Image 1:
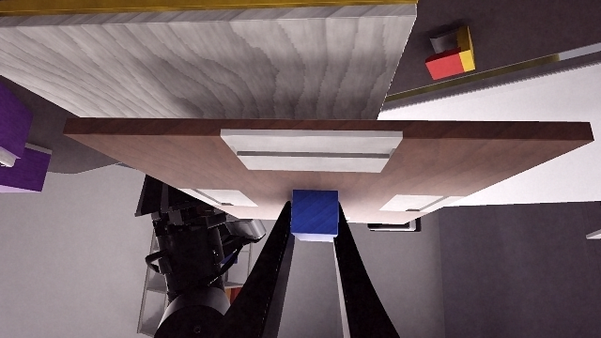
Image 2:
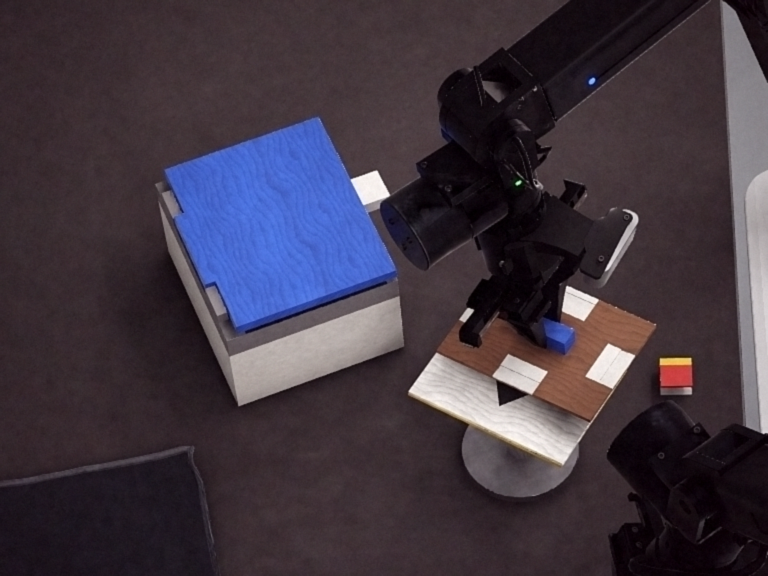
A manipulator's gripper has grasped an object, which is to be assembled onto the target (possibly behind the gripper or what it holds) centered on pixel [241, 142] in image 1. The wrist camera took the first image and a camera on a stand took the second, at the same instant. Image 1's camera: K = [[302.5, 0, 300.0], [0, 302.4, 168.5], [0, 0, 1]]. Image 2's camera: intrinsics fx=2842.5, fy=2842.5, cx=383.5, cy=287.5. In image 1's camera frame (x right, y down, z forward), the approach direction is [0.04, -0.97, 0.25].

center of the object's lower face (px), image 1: (317, 192)
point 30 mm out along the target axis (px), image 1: (234, 213)
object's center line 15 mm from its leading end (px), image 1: (315, 228)
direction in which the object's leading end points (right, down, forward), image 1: [0.04, -0.96, 0.28]
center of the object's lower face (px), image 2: (546, 340)
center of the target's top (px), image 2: (518, 379)
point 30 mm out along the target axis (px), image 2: (517, 357)
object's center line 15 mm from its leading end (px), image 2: (545, 329)
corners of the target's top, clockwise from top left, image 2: (475, 297), (628, 366), (562, 464), (407, 391)
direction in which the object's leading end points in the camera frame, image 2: [0.09, 0.61, 0.79]
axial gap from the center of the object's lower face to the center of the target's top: 18.9 mm
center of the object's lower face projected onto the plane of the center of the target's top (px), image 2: (546, 354)
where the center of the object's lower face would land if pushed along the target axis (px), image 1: (318, 149)
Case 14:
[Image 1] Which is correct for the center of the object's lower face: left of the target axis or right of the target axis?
right
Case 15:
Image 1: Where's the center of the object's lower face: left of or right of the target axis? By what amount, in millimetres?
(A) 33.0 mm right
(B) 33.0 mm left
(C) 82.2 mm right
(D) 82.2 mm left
A
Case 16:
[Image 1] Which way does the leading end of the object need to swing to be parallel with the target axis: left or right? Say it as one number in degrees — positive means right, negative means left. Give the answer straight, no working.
-0.3
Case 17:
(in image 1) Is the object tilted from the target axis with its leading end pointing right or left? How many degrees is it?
right, 0.3°
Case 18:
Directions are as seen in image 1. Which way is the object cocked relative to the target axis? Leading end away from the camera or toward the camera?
away
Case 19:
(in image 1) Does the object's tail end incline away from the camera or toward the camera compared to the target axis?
toward
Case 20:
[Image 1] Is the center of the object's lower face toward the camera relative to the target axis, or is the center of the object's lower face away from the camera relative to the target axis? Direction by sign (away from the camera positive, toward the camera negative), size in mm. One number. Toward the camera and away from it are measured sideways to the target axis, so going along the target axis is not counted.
+2.5
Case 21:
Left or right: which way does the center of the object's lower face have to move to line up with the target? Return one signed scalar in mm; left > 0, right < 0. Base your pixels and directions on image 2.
+23.5
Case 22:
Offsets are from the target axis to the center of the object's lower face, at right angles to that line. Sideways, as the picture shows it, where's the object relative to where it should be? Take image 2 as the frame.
Too far right
